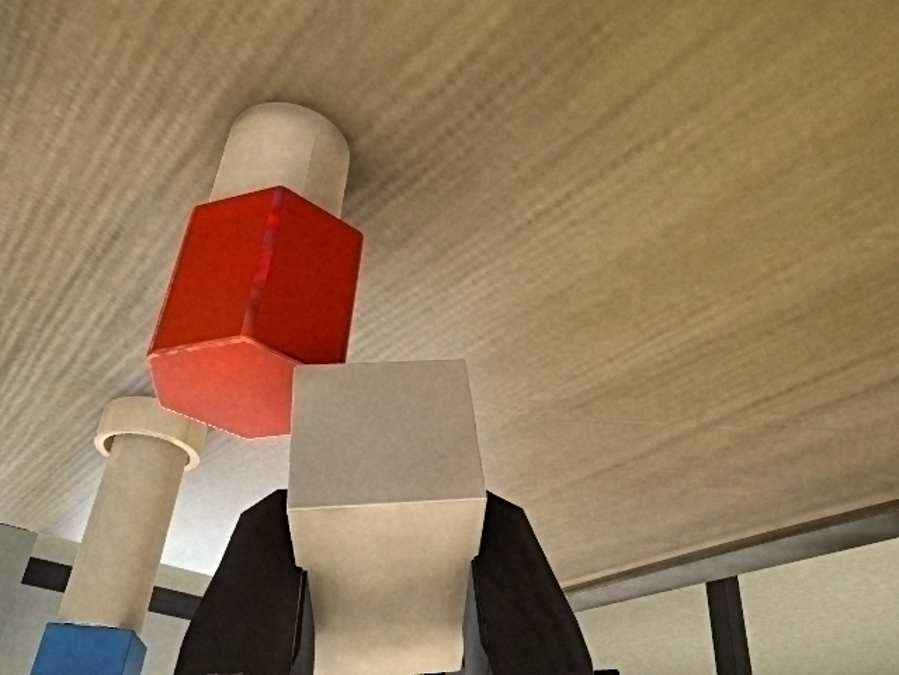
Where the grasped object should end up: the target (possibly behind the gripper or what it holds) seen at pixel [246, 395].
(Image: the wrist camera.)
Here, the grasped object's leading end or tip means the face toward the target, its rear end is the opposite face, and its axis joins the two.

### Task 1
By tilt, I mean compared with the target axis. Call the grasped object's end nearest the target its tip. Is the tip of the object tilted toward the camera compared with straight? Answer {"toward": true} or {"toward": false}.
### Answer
{"toward": false}

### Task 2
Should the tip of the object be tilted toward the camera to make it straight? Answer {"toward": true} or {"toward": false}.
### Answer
{"toward": true}

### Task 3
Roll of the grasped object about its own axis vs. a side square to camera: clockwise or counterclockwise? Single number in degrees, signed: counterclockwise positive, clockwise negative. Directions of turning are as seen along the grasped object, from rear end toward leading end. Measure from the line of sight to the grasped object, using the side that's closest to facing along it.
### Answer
-1

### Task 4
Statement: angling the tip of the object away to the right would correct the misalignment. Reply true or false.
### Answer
true

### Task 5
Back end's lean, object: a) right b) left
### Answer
a
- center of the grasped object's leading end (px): (382, 469)
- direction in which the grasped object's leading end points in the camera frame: [-0.10, -0.70, 0.70]
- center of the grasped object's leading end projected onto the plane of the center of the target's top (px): (389, 403)
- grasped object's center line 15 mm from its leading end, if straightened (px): (374, 542)
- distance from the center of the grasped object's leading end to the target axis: 30 mm
